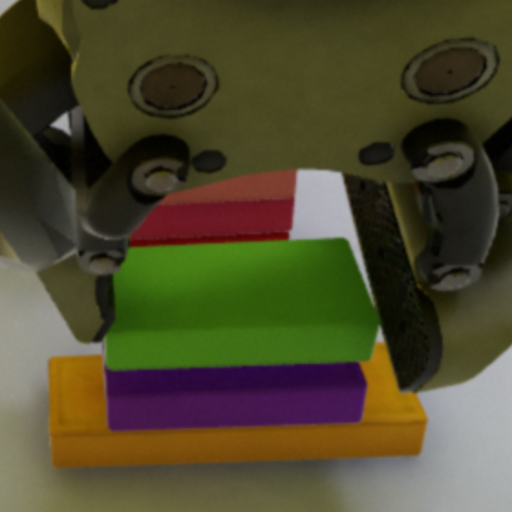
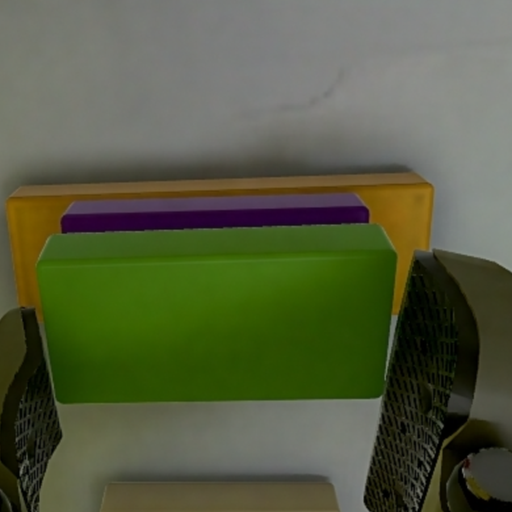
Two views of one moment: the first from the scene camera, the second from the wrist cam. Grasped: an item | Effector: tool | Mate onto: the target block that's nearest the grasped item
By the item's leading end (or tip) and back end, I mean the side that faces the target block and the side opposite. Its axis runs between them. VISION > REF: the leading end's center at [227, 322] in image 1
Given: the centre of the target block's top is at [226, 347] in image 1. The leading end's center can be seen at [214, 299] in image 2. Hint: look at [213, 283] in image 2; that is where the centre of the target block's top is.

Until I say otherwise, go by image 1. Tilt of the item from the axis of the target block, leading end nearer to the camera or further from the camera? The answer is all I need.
further
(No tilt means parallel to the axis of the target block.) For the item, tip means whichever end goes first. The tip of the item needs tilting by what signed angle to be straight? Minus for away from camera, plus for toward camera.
+7°
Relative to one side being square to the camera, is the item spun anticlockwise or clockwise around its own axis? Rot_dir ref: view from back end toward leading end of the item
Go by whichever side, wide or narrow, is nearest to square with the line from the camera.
anticlockwise
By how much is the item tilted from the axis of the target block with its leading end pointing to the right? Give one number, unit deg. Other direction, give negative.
-2
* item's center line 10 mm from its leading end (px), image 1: [230, 291]
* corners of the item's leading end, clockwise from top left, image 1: [98, 285], [340, 274], [373, 363], [105, 373]
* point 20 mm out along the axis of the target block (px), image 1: [229, 281]
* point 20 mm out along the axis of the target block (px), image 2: [214, 323]
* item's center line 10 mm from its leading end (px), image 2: [215, 326]
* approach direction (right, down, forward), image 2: [0.06, -0.37, 0.93]
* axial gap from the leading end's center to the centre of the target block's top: 8.2 mm
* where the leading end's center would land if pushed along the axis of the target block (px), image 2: [214, 284]
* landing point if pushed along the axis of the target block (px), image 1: [226, 348]
